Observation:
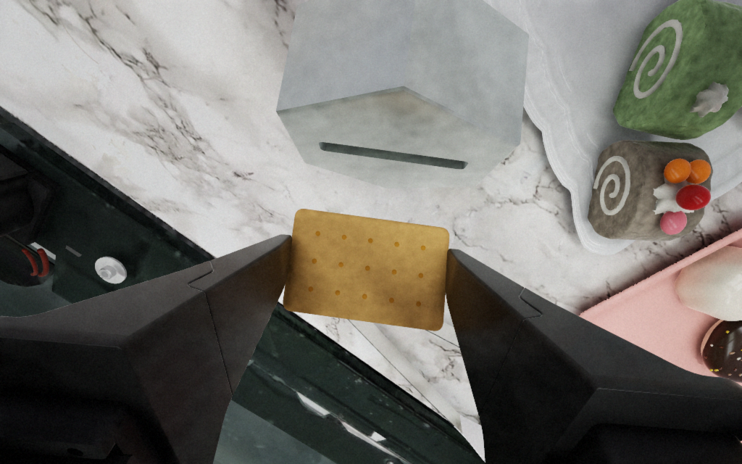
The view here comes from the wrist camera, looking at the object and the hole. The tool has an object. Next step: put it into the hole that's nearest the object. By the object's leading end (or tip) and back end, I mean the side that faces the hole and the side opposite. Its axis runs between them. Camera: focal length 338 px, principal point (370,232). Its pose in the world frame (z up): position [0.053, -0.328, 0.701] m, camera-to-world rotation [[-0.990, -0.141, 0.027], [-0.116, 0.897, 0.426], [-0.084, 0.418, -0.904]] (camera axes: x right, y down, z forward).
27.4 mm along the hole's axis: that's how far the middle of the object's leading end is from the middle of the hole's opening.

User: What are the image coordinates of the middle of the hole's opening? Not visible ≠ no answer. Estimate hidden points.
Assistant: (392,155)
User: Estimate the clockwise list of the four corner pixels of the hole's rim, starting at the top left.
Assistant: (317,141), (469,161), (463,169), (321,150)
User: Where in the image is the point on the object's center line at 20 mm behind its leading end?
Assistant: (365,271)
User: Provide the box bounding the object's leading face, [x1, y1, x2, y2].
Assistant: [296, 206, 449, 230]
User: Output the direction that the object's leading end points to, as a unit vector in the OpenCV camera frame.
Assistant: [0.13, -0.98, 0.13]
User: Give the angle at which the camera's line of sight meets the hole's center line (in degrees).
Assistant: 68
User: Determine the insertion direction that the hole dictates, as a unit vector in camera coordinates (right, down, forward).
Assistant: [0.14, -0.98, 0.15]
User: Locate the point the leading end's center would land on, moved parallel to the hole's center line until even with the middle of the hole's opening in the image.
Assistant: (382,150)
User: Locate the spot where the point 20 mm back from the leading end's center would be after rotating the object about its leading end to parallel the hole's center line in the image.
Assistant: (365,271)
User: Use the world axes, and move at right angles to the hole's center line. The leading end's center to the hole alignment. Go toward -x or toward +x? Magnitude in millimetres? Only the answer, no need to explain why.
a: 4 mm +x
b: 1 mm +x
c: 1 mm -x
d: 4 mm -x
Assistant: d
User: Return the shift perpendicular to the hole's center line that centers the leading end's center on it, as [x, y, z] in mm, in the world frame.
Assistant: [-4.0, 2.4, -3.5]
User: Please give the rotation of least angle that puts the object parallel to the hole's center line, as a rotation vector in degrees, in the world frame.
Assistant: [1, 0, 0]
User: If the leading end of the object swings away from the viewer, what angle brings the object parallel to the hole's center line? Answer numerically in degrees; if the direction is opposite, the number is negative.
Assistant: +1
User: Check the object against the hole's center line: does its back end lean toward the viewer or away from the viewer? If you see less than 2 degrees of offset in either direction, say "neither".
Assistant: neither
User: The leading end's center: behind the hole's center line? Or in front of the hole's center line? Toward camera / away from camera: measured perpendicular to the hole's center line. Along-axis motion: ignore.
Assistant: In front
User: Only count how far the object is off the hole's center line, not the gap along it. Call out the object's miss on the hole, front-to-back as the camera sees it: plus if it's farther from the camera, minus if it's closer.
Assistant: -4 mm
